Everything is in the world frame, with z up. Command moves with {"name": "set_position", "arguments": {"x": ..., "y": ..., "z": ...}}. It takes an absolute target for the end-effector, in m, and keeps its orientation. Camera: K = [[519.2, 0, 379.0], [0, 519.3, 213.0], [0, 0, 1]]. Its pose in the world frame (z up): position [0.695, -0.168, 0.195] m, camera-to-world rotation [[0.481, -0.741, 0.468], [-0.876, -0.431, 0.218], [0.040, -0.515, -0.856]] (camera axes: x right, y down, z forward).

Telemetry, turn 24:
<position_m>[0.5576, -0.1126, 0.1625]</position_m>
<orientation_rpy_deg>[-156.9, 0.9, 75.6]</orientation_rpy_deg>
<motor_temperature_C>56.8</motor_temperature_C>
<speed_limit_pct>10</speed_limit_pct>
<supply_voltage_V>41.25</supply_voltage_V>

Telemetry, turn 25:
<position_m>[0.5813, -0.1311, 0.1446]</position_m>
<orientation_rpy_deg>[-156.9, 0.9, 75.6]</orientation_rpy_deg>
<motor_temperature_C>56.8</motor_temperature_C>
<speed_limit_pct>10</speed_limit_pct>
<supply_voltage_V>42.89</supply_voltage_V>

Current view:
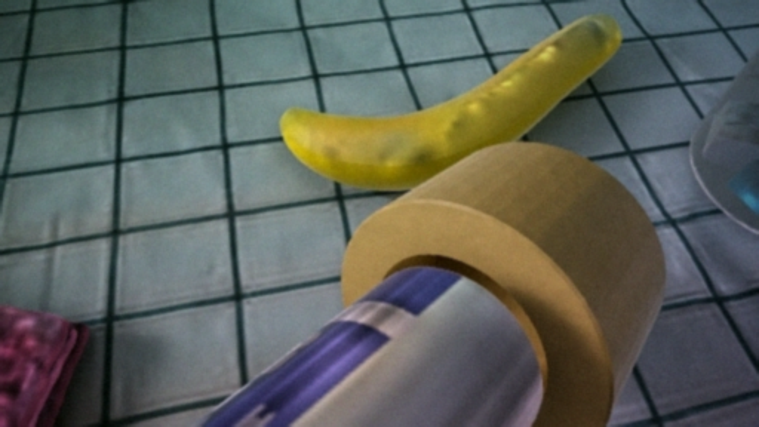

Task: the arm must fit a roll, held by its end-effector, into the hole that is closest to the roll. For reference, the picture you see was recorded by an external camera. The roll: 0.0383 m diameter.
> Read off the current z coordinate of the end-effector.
0.1446
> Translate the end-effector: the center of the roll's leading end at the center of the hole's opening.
{"name": "set_position", "arguments": {"x": 0.5859, "y": -0.1303, "z": 0.1330}}
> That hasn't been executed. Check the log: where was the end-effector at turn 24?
[0.5576, -0.1126, 0.1625]
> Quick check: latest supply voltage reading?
42.89 V
